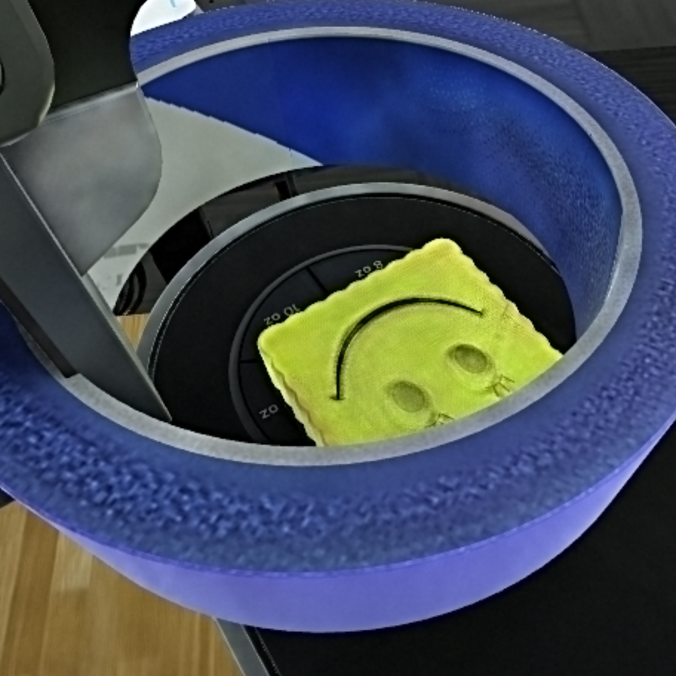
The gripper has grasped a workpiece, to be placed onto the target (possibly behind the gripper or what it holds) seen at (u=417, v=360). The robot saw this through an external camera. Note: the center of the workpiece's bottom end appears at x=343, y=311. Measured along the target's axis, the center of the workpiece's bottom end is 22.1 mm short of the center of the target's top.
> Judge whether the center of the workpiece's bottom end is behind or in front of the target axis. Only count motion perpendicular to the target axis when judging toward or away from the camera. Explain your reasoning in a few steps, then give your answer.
Leading end at x=343, y=311, target at x=417, y=360
Gap along the axis ≈ 22.1 mm
Pushed straight on, it lands at x=355, y=379
Its miss has a component of 14.6 px toward the viewer
Scale that way ≈ 4.22 px/mm
Offset = 14.6 / 4.22 = 3.5 mm
So: in front
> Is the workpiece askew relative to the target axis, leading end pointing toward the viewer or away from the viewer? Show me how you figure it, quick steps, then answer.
If it were straight, the workpiece would be seen about 38° from end-on
It's seen about 41° from end-on
Its top leans 41 - 38 = 3° away from the viewer, so its leading end points toward the viewer
So: toward
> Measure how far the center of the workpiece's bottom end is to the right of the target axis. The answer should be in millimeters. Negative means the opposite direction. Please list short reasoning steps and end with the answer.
Leading end at x=343, y=311, target at x=417, y=360
Gap along the axis ≈ 22.1 mm
Pushed straight on, it lands at x=355, y=379
Its miss has a component of 63.8 px to the left
Scale that way ≈ 4.95 px/mm
Offset = 63.8 / 4.95 = 12.9 mm
So: -12.9
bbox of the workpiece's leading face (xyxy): [19, 124, 657, 633]
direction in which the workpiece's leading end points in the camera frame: [-0.01, 0.51, 0.86]
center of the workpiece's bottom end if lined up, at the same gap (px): x=418, y=290
